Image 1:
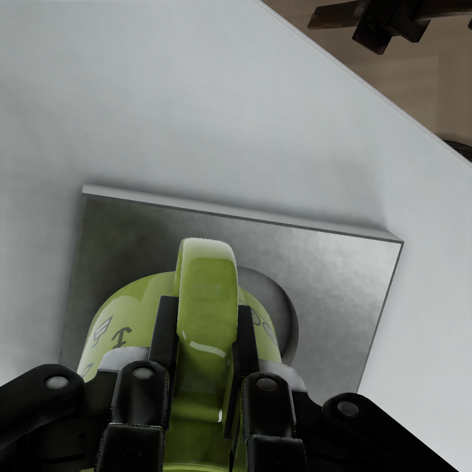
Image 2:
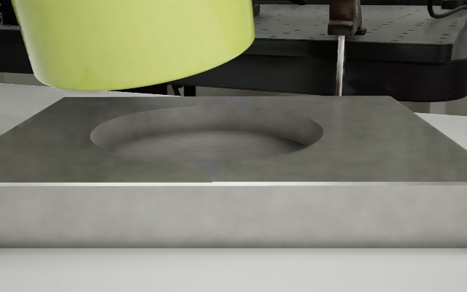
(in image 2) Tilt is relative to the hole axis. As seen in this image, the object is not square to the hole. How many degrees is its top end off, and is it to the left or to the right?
8.0 degrees, to the left
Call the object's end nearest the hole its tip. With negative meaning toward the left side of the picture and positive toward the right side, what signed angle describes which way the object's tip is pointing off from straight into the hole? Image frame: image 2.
+8.0°
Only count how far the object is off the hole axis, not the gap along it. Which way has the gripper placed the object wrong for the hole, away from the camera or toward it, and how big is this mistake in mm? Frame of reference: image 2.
Away from the camera, 13 mm.
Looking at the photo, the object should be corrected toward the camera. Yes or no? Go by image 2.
Yes
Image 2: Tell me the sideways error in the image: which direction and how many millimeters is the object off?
Left, 22 mm
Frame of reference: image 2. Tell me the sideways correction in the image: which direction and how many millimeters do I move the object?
Right, 22 mm
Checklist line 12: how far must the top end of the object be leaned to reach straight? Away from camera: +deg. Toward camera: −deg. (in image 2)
10.7°
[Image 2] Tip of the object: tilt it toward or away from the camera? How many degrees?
Toward, 10.7°
